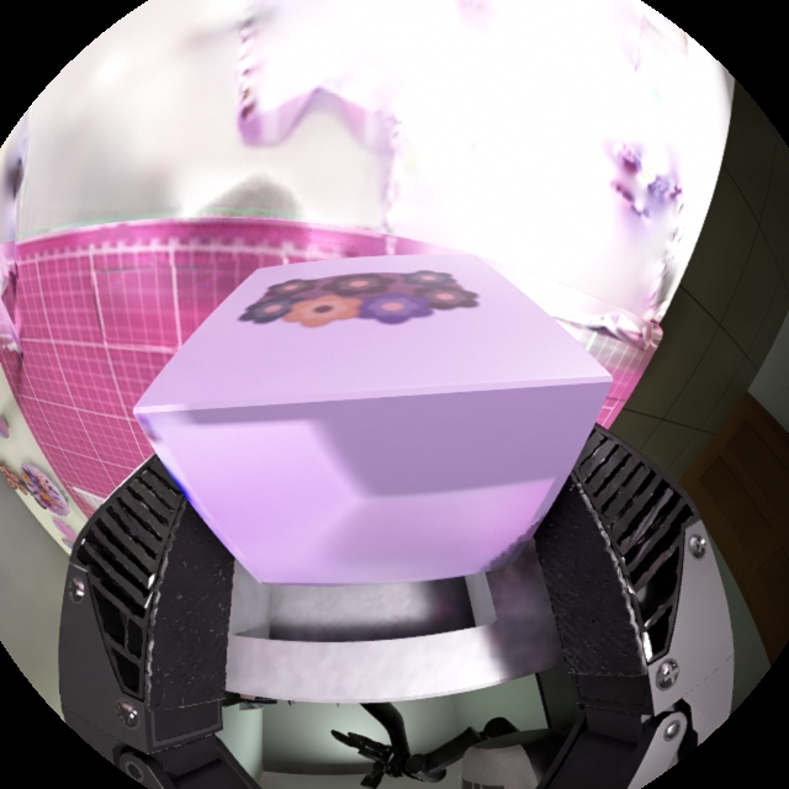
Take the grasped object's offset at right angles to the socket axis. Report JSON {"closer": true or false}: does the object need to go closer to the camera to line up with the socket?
{"closer": true}

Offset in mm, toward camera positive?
-9.7 mm

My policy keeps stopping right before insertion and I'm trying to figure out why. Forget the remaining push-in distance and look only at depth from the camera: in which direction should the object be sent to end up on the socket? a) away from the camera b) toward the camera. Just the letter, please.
b

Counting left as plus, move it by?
10.2 mm

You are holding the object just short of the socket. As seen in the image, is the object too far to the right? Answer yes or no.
Yes

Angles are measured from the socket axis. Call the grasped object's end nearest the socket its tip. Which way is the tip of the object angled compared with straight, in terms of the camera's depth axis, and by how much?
Away from the camera, 2°
